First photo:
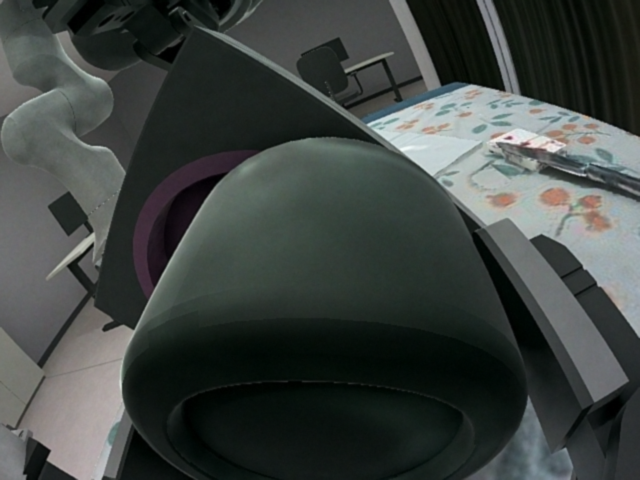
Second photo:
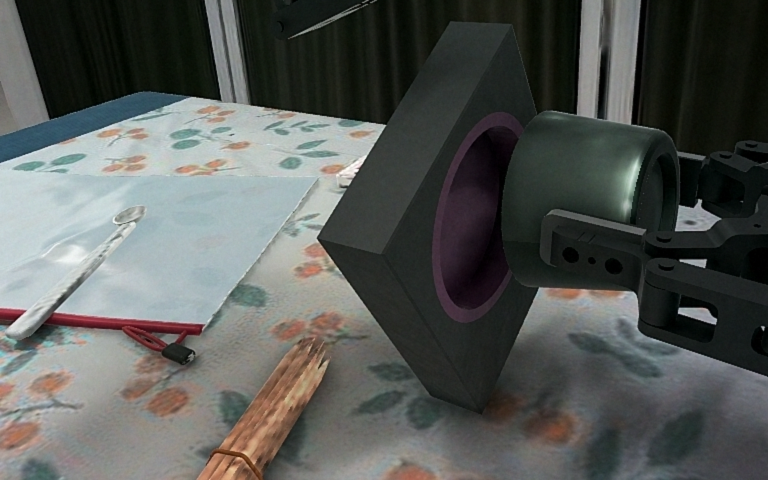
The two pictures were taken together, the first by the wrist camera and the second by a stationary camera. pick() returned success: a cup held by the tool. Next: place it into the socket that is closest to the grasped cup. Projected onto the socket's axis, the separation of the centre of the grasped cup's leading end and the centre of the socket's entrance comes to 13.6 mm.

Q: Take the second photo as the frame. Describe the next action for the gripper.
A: Swing the cup's rear end 4 degrees toward the bottom of the picture and 3 degrees away from the viewer, pivoting on its leading end. Shift the cup 13 mm toward the bottom of the picture and 22 mm toward the viewer. Then push it straight in.

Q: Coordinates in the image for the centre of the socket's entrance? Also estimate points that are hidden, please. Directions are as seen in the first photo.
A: (257, 287)

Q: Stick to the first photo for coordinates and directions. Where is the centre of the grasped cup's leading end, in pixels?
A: (328, 285)

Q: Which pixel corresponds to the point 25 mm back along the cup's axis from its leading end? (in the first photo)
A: (325, 355)

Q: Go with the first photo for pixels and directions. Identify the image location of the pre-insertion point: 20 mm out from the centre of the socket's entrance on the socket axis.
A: (247, 332)

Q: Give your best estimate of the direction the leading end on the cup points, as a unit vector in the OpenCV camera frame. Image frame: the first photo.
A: [0.05, -0.46, 0.89]

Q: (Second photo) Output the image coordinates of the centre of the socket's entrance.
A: (487, 219)

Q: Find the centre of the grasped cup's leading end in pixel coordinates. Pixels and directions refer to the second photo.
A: (542, 199)

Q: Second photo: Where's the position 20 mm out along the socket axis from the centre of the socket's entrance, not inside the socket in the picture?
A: (531, 228)

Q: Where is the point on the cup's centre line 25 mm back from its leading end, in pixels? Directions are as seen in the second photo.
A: (597, 205)

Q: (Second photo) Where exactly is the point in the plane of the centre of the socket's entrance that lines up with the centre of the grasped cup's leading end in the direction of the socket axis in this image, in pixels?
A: (514, 194)

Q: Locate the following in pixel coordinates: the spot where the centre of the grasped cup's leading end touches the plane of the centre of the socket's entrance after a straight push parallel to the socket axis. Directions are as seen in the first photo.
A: (327, 257)
